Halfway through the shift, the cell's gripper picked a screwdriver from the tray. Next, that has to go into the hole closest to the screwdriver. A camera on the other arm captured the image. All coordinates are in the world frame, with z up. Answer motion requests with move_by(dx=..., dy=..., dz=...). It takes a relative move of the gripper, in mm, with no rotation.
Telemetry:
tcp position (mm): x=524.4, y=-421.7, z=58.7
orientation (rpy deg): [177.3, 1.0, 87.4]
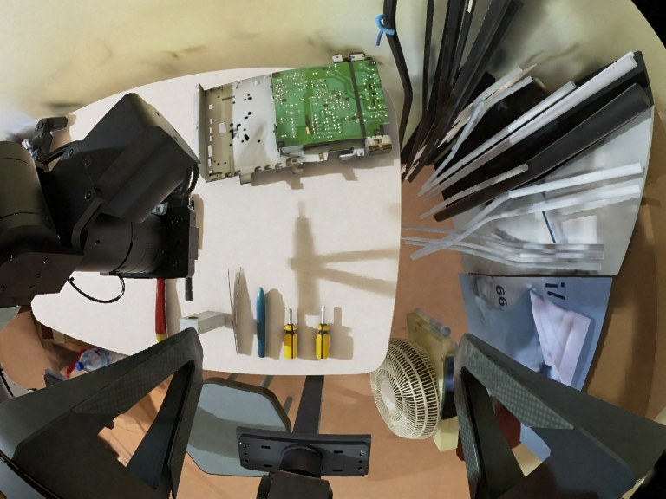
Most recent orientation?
[177.3, 1.0, 87.4]

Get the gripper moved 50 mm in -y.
move_by(dx=0.0, dy=-50.0, dz=0.0)
